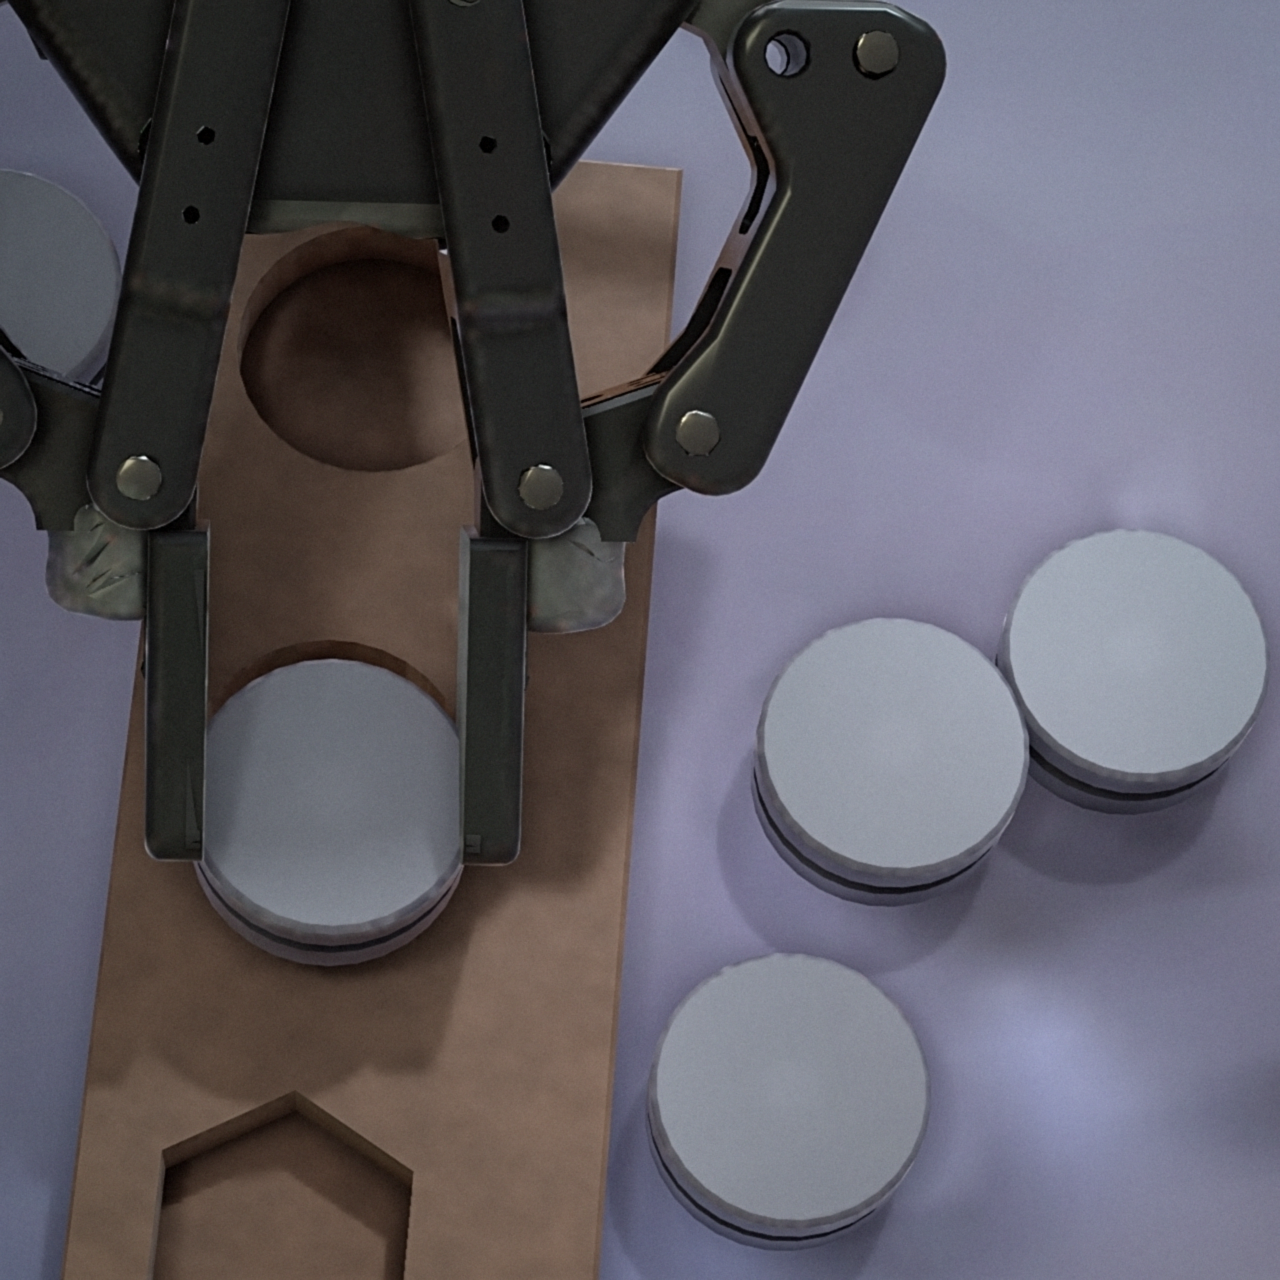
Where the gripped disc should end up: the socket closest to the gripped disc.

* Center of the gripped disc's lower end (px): [329, 834]
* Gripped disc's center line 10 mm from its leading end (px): [331, 808]
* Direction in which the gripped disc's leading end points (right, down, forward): [-0.10, 0.35, 0.93]

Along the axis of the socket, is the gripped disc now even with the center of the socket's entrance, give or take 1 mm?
No
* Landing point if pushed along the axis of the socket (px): [329, 852]
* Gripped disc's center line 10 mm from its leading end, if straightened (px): [328, 808]

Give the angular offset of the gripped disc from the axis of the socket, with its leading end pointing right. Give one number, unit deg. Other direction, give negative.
-2

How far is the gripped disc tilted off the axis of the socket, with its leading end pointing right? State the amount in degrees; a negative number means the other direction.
-2

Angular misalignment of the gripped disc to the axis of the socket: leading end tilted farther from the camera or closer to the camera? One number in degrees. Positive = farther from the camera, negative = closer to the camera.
0

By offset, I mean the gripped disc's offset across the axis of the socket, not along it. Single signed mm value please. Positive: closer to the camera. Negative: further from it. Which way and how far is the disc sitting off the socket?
10

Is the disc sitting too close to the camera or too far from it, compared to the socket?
Too close
